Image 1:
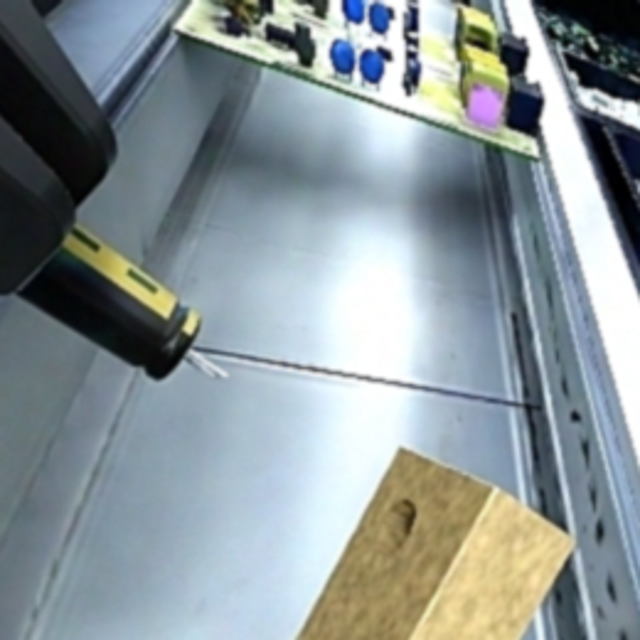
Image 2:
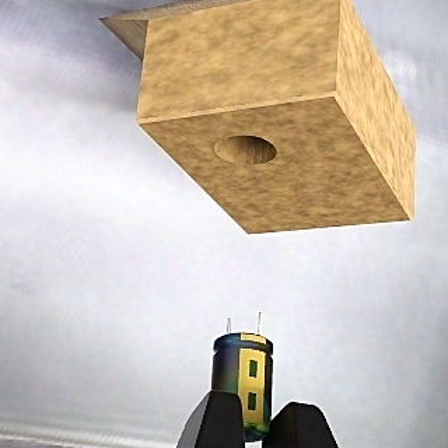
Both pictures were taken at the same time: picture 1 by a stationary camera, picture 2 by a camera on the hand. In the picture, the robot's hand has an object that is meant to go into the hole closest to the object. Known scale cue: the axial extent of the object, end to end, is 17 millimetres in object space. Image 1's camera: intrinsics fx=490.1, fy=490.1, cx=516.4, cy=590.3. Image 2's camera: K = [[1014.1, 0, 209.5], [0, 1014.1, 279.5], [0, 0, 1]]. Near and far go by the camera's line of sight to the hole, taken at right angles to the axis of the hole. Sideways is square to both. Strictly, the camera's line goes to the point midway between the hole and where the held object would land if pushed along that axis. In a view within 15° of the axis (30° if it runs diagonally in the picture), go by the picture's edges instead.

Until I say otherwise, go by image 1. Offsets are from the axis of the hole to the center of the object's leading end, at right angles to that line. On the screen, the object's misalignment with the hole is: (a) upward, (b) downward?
(a) upward

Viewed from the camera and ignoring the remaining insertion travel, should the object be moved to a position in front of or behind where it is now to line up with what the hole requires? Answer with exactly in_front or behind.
behind

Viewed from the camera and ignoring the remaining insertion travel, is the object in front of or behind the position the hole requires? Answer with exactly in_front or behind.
in_front

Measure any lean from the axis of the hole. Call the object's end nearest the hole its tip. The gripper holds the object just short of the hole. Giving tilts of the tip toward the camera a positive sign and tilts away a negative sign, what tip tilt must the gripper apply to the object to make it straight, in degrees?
+4.3°

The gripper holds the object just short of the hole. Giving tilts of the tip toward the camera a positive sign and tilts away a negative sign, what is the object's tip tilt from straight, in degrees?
-4.3°

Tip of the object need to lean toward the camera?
Yes

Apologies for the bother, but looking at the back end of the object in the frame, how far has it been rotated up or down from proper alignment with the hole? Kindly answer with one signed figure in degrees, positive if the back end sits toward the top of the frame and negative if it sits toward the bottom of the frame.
+4.7°

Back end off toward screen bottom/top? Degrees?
Toward screen top, 4.7°
